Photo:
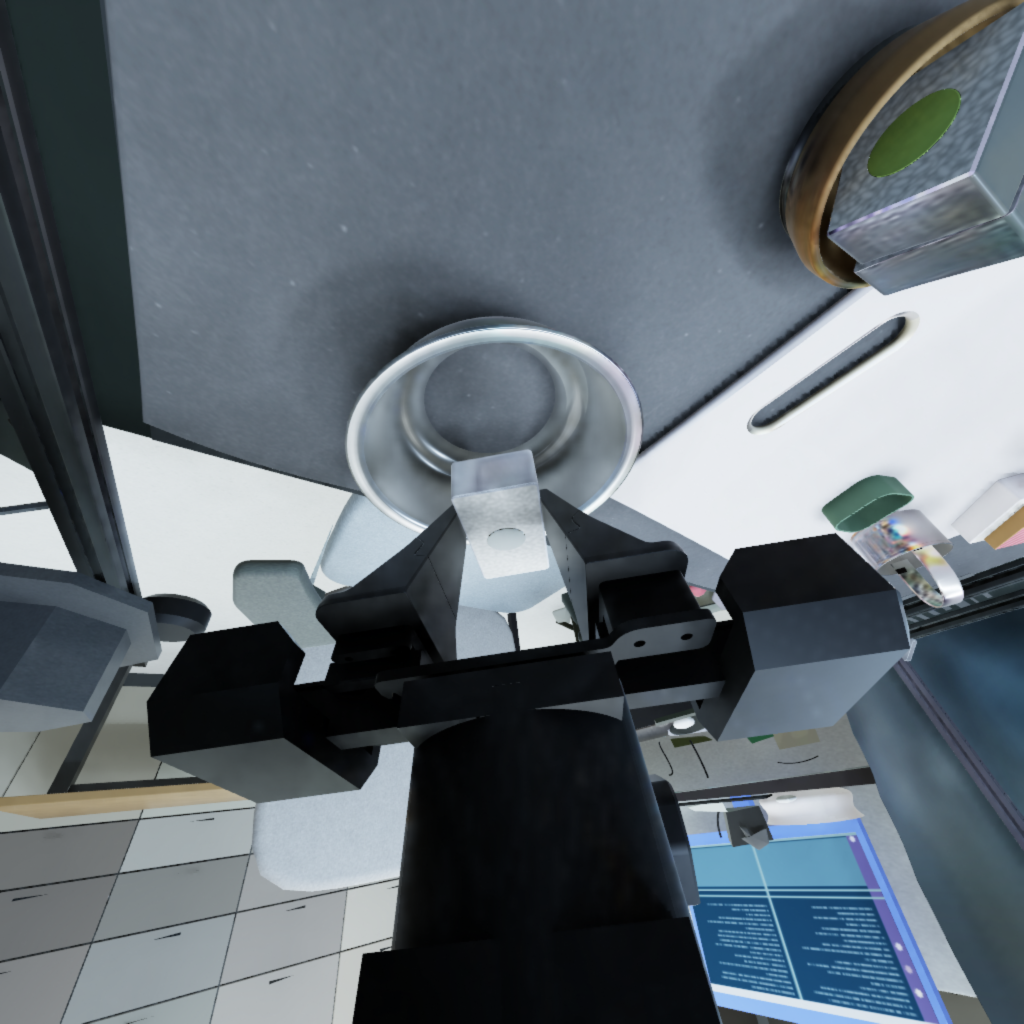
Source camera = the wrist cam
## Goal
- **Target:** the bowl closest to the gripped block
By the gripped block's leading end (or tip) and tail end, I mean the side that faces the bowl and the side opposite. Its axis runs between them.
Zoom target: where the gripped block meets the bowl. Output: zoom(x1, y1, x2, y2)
zoom(280, 240, 790, 750)
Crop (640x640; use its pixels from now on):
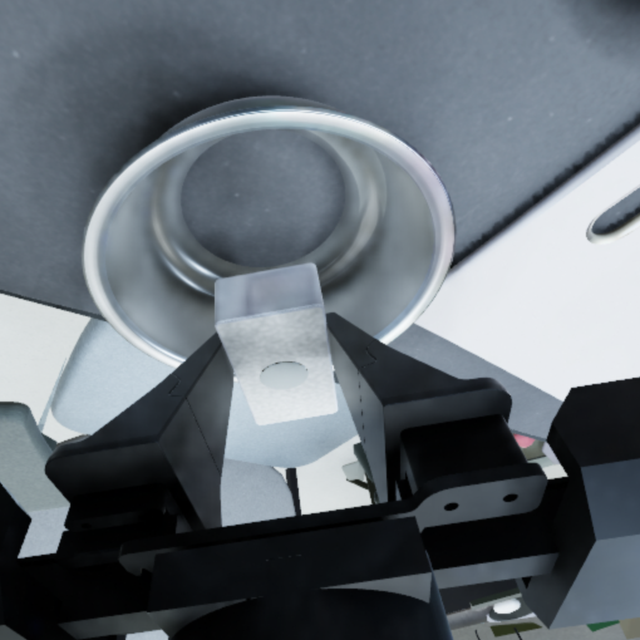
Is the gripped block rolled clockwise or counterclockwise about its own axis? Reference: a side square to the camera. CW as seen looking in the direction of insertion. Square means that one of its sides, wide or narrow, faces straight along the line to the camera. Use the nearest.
Counterclockwise
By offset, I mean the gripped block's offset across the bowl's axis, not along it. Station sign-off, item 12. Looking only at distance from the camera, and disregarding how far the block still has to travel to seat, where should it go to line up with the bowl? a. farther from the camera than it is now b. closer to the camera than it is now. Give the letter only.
b
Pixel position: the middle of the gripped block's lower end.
[280, 332]
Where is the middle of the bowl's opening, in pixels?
[273, 283]
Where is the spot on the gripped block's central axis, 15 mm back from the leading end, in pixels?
[283, 362]
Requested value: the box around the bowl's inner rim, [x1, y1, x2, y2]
[97, 125, 439, 376]
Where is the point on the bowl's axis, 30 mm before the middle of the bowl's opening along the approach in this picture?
[281, 349]
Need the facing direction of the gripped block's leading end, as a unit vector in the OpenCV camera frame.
[-0.10, -0.78, 0.62]
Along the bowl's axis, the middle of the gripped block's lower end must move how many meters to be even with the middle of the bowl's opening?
0.0017 m
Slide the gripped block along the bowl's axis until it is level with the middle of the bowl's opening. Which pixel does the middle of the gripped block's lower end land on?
[279, 329]
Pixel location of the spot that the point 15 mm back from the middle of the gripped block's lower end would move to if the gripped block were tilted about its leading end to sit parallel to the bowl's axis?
[284, 363]
